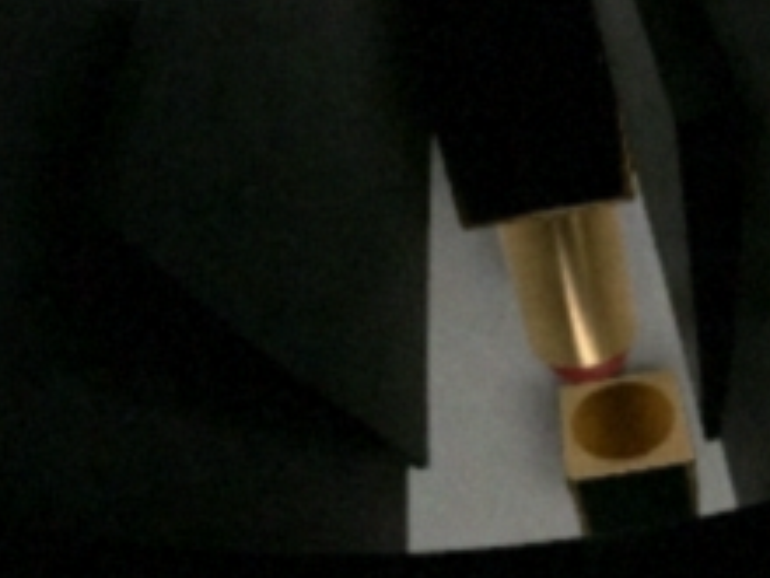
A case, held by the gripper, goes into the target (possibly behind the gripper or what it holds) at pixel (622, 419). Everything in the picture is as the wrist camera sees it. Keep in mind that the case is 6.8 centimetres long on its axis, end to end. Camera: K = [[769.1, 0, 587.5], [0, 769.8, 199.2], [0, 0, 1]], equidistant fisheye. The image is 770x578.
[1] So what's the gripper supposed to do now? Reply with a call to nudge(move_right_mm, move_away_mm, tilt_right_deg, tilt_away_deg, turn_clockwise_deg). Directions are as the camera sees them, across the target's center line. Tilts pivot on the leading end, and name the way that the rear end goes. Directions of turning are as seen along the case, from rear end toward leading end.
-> nudge(3.4, 6.4, 0, -6, 0)
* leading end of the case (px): (589, 359)
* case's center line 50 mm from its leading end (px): (522, 52)
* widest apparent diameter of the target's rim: 105 px
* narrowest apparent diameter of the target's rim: 77 px
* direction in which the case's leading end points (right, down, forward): [0.18, 0.89, 0.43]
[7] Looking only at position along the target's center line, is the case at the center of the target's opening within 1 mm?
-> no
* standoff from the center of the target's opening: 0.023 m
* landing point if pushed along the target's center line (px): (609, 449)
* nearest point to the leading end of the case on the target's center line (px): (604, 329)
